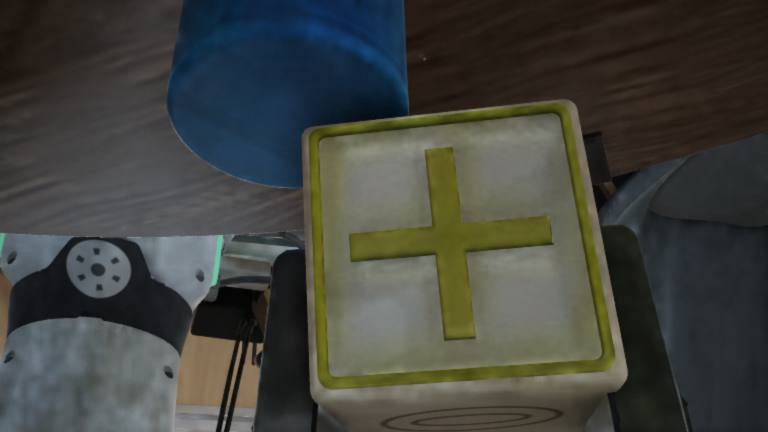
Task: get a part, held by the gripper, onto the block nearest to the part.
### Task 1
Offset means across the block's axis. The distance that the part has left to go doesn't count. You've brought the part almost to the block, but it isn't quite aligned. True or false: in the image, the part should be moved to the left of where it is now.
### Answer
True
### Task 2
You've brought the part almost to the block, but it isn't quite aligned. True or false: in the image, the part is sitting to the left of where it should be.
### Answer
False
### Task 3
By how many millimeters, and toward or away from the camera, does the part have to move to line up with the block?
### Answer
3 mm toward the camera.
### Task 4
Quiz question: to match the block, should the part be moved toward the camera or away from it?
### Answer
Toward it
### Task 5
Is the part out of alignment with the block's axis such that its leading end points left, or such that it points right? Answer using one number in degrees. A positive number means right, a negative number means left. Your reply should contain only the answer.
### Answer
-1
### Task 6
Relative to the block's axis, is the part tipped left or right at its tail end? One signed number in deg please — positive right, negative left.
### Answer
1
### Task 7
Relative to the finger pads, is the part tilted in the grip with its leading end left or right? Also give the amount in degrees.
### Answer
0°
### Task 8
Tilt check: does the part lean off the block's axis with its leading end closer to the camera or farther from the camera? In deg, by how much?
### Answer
9° closer
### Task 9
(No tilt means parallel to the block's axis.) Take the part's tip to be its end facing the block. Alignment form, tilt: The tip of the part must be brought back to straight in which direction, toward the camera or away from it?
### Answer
The tip must be brought back 9° away from the camera.
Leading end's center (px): (443, 172)
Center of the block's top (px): (289, 122)
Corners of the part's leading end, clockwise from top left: (296, 118), (577, 90), (556, 213), (347, 231)
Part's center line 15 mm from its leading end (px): (451, 288)
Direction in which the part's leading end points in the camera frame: [-0.03, -0.91, 0.41]
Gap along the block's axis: 5 mm
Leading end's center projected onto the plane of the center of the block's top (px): (440, 138)
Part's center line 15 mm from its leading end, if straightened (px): (451, 279)
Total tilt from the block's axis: 9°
